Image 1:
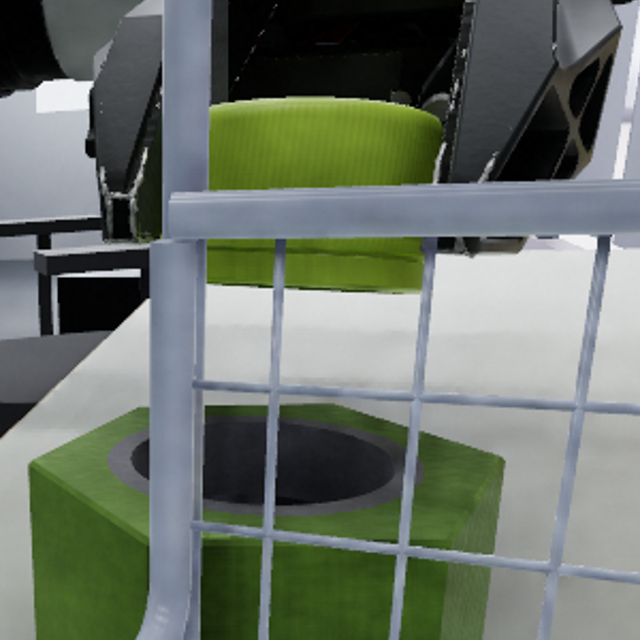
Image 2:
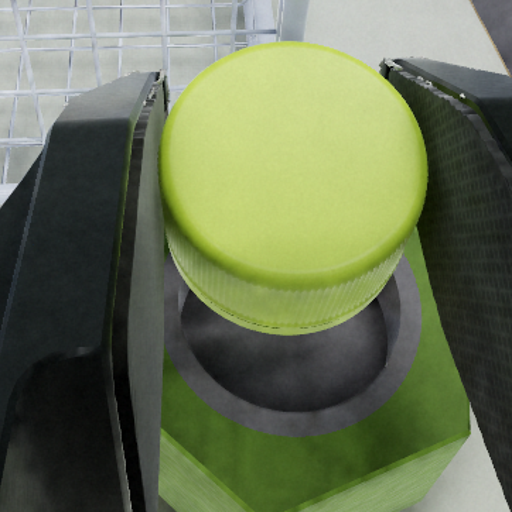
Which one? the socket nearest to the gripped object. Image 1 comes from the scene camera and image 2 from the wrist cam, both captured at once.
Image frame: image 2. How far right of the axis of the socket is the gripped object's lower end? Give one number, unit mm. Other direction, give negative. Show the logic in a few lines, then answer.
Bottom at [284, 213], socket at [289, 296]
Gap along the axis ≈ 21.3 mm
Pushed straight in, it lands at [272, 291]
Its miss has a component of 18.1 px left
Scale that way ≈ 7.06 px/mm
Offset = 18.1 / 7.06 = 2.6 mm
Answer: -2.6
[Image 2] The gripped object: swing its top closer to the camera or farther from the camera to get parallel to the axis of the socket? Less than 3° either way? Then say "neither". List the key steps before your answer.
If it were straight, the gripped object would be seen about 31° from end-on
It's seen about 21° from end-on
Its top leans 31 - 21 = 10° closer to the camera, so its bottom points farther from the camera
Answer: farther
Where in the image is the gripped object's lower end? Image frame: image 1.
[285, 287]
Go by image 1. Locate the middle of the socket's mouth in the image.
[258, 458]
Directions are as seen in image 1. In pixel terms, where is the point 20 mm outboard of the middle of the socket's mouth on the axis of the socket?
[265, 297]
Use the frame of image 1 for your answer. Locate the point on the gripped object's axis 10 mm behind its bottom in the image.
[295, 198]
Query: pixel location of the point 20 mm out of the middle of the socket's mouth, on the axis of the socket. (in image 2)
[303, 223]
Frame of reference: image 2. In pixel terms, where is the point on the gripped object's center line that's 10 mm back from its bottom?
[288, 180]
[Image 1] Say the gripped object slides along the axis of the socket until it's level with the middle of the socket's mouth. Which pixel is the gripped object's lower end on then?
[277, 462]
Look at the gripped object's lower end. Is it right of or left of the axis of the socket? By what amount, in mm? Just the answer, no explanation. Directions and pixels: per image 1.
2.3 mm right
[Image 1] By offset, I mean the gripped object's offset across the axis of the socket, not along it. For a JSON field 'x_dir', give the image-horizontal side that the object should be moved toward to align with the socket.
left
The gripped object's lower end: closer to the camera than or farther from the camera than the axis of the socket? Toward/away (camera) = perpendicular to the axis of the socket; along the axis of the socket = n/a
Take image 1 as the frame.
closer
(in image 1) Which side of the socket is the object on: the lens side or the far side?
the lens side
